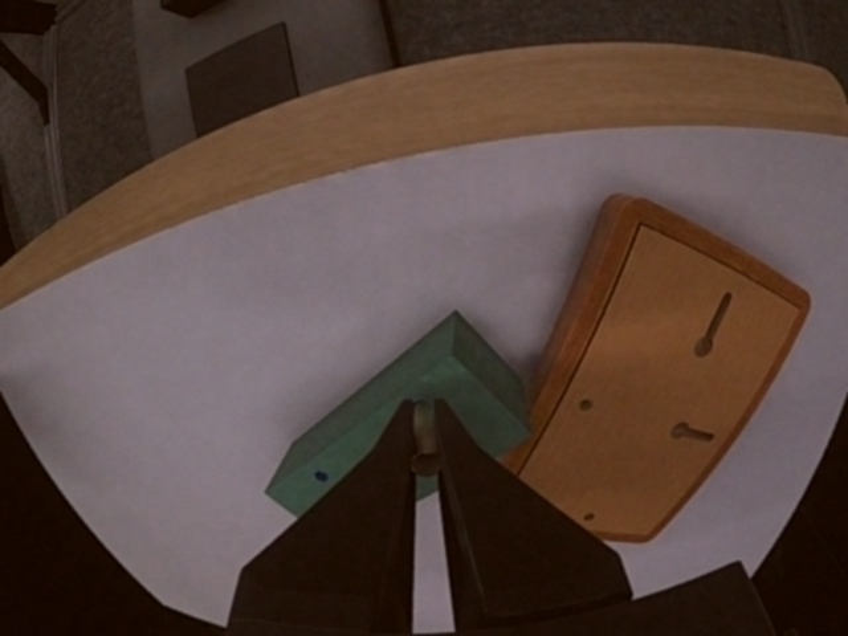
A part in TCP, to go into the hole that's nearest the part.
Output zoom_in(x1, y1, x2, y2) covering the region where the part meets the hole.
zoom_in(350, 360, 490, 500)
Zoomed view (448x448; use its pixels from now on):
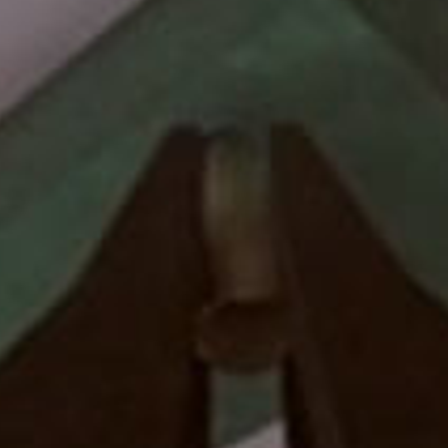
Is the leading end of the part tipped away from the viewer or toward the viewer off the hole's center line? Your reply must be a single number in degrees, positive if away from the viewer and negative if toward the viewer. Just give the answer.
16
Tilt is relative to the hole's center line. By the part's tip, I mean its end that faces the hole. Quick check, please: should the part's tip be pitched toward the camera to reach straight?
Yes
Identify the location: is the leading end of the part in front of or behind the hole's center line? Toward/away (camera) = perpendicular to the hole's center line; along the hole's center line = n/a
In front
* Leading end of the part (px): [231, 152]
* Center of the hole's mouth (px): [227, 156]
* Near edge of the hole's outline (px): [233, 128]
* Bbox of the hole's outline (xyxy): [194, 128, 261, 183]
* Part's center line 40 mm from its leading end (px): [243, 331]
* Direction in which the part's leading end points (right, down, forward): [-0.03, -0.13, 0.99]
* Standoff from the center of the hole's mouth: 2 mm
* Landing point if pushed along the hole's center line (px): [233, 143]
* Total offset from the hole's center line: 2 mm
